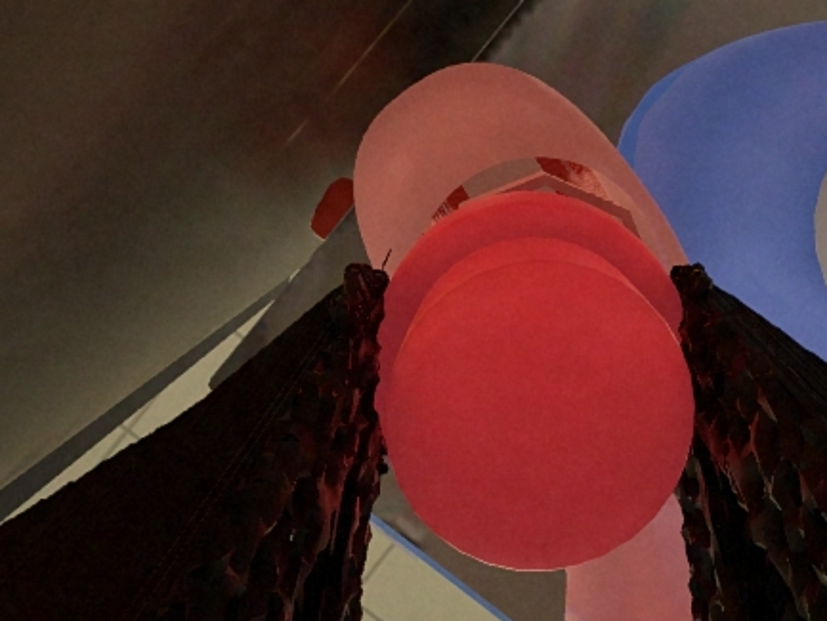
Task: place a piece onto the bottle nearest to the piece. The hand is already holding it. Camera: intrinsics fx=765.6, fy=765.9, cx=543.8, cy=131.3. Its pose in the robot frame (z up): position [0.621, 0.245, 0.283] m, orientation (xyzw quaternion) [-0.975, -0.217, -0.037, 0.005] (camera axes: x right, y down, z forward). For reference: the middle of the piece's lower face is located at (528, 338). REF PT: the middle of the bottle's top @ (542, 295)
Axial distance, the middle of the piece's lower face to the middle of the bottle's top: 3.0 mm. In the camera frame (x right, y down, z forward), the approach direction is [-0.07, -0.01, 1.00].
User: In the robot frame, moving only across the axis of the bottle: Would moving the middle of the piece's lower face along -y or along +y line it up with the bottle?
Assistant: +y
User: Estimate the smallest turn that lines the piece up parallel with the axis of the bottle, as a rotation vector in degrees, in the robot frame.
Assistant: [1, 1, 0]
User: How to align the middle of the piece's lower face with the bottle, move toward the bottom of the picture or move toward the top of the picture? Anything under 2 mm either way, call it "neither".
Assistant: Up
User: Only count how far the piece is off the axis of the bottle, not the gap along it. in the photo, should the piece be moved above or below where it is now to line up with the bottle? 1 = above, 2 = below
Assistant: 1
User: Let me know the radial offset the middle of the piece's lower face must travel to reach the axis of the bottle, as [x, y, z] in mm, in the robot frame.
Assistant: [-0.1, 5.1, 0.0]
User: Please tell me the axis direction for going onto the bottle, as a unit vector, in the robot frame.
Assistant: [0.00, 0.00, -1.00]
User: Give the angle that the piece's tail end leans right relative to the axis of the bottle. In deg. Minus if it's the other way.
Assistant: 0
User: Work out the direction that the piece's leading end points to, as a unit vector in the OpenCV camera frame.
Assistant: [-0.07, 0.01, 1.00]
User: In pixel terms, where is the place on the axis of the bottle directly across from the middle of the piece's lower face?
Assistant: (544, 300)
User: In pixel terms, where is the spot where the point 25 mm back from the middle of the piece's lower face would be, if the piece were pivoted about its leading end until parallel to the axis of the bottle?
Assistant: (542, 414)
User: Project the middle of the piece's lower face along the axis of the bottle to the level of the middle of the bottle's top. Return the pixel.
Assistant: (526, 332)
